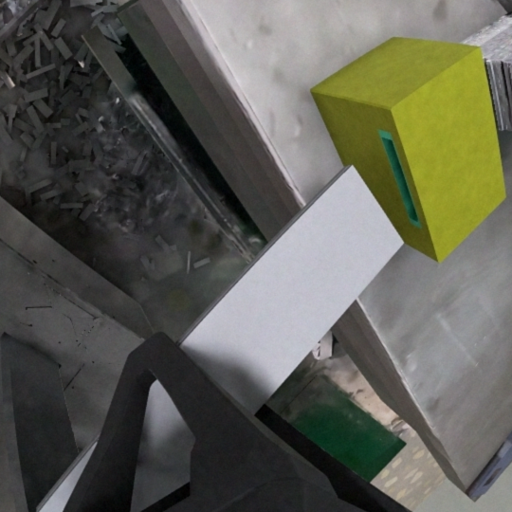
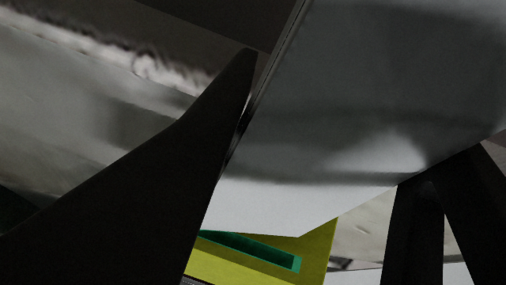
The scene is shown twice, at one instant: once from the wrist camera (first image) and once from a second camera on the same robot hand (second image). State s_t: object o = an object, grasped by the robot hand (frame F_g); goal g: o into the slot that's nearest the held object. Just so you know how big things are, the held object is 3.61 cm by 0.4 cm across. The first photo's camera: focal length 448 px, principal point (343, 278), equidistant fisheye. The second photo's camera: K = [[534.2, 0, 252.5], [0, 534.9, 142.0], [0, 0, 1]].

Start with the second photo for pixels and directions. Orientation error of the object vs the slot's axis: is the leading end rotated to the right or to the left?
Right
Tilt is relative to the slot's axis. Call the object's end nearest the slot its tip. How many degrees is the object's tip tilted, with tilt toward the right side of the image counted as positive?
4.2°
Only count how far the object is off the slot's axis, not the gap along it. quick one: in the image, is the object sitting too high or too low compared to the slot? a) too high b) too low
a
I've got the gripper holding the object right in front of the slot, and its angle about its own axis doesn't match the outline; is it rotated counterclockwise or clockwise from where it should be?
It's rotated 14.8° counterclockwise from where it should be.
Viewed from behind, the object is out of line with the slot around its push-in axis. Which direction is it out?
Counterclockwise
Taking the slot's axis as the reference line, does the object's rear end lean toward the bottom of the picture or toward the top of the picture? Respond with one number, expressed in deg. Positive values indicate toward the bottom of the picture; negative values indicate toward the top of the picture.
5.2
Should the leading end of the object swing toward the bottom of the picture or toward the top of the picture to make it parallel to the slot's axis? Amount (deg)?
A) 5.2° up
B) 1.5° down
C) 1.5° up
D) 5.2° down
D
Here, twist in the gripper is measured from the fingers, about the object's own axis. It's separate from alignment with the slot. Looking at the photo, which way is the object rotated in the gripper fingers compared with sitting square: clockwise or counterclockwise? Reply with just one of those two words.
counterclockwise
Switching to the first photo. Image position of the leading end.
(376, 205)
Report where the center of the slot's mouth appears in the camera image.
(401, 182)
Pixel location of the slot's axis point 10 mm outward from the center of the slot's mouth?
(381, 199)
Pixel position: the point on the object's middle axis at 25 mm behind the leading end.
(329, 256)
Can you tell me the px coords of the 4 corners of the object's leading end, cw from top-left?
(345, 164), (352, 164), (404, 243), (397, 241)
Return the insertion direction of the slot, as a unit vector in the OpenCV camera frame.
[0.73, -0.65, 0.22]
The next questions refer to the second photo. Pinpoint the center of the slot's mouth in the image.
(244, 245)
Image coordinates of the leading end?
(246, 227)
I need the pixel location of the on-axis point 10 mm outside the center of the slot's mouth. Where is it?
(252, 239)
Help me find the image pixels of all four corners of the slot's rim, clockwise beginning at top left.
(198, 220), (294, 256), (291, 269), (193, 234)
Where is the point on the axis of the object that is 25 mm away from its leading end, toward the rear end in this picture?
(261, 213)
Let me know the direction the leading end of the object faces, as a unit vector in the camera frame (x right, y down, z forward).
[-0.19, 0.30, 0.93]
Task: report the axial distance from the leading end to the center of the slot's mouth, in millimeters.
11.2 mm
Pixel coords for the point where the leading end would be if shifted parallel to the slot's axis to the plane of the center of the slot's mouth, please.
(238, 234)
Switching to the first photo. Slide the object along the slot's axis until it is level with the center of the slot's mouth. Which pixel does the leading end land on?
(398, 186)
